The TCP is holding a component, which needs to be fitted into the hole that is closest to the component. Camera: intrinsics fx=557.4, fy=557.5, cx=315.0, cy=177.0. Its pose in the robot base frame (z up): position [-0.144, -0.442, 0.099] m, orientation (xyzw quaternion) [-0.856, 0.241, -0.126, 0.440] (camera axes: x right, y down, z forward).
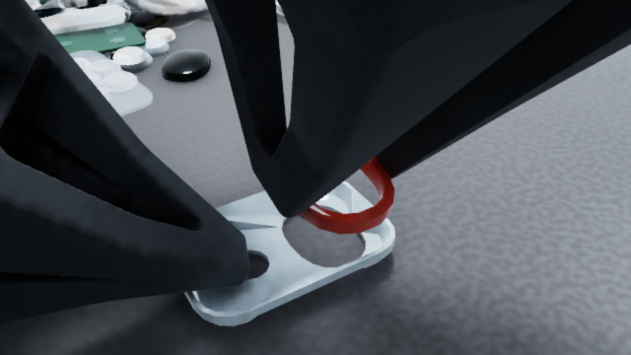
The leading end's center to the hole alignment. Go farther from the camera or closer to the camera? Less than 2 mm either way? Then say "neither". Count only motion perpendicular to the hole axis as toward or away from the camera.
farther

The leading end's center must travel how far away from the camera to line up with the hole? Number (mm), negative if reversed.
9.9

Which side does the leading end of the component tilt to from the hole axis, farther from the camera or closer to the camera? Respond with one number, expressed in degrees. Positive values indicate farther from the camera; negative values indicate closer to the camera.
7

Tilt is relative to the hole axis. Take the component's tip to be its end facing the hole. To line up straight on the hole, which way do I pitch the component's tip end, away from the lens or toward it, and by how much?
Toward the lens, 7°

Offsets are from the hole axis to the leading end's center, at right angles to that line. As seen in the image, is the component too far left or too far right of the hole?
Too far right

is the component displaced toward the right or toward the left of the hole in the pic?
toward the right

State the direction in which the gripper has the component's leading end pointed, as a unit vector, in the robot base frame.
[-0.03, 0.15, -0.99]

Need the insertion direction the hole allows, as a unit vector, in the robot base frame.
[0.00, 0.00, -1.00]

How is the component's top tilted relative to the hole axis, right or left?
right

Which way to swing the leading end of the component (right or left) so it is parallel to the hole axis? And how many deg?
6° right

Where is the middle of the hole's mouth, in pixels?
[280, 236]

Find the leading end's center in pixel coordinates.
[330, 185]

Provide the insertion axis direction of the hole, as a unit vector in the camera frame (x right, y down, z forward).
[0.00, 0.81, 0.58]

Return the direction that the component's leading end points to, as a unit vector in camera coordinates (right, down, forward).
[-0.11, 0.73, 0.67]

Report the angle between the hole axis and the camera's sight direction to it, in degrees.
48

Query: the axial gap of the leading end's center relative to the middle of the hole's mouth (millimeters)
22.7

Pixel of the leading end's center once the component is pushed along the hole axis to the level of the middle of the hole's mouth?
[328, 263]
